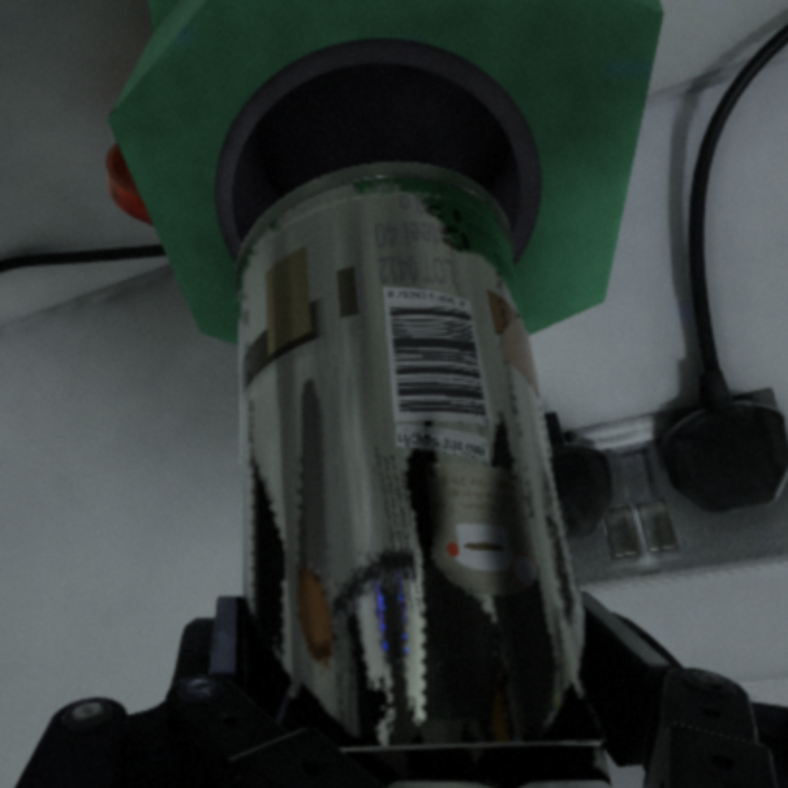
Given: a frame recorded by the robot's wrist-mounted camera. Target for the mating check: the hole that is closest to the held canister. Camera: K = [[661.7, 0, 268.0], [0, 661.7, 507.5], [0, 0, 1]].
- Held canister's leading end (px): (369, 275)
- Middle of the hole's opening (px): (370, 217)
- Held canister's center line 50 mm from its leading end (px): (386, 436)
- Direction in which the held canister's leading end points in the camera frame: [-0.03, -0.93, 0.36]
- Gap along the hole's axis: 14.7 mm
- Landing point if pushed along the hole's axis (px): (373, 241)
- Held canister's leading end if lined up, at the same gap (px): (365, 251)

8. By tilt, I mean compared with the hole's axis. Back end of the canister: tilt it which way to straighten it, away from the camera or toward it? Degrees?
Toward the camera, 10°

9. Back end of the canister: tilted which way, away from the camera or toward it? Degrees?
Away from the camera, 10°

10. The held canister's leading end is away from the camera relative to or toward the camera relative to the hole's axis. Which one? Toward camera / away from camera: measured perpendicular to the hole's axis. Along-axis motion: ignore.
Away

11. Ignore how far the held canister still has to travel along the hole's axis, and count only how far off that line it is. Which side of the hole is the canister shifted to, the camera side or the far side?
The far side, 7.5 mm.

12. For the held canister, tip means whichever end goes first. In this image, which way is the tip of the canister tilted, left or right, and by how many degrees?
Left, 11 degrees
